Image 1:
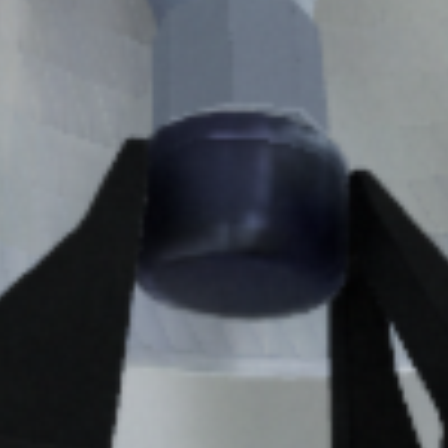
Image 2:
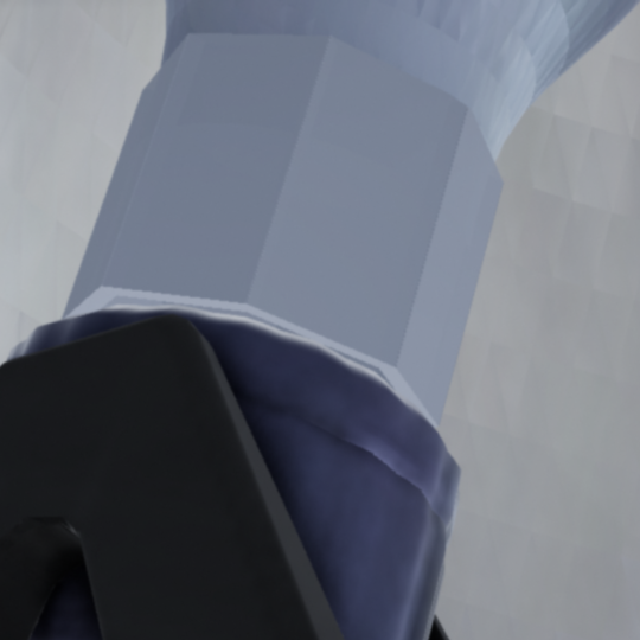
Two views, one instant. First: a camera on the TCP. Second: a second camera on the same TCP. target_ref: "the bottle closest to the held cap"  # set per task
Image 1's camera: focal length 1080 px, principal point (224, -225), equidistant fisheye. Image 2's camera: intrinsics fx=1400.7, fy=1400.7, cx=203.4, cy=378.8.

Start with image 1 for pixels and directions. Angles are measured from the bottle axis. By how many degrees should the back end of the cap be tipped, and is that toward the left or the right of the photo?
6°, toward the right.

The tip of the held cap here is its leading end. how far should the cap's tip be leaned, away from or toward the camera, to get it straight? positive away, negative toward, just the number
-7°
